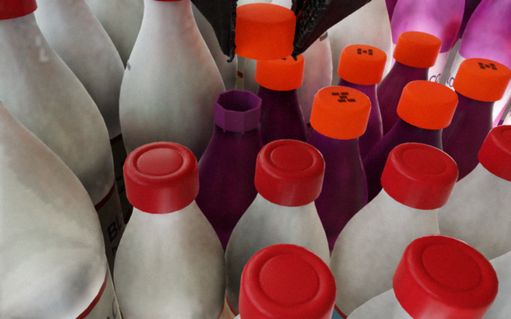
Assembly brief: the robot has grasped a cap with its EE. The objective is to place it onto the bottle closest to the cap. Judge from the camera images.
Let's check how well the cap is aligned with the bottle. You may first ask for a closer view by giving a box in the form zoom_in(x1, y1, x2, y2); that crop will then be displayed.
zoom_in(190, 0, 350, 160)
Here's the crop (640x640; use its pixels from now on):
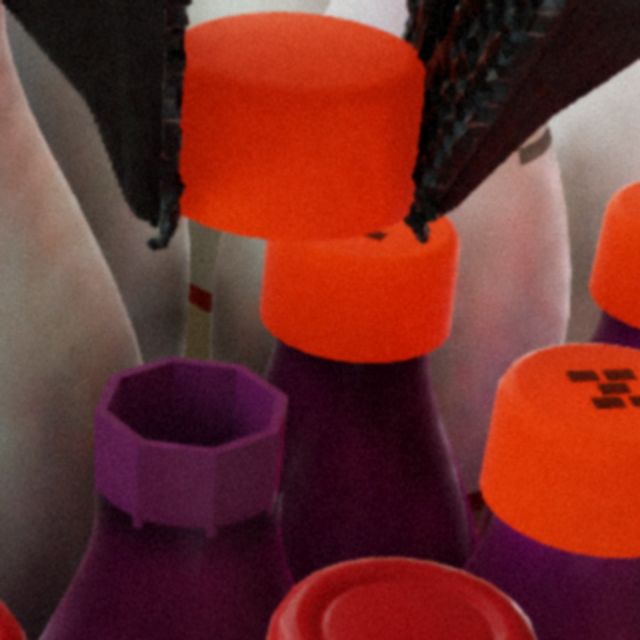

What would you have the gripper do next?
Move the cap 10.0 mm left and 1.1 mm away from the camera. Then push it straight on.

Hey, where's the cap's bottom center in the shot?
(287, 186)

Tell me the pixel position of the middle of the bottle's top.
(192, 402)

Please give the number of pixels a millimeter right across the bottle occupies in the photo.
7.9

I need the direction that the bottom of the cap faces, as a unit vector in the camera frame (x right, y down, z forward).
[-0.05, 0.79, 0.61]

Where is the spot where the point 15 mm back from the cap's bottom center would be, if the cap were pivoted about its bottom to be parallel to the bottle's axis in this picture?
(296, 55)

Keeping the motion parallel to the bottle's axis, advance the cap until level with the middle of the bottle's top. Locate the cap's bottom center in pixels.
(271, 411)
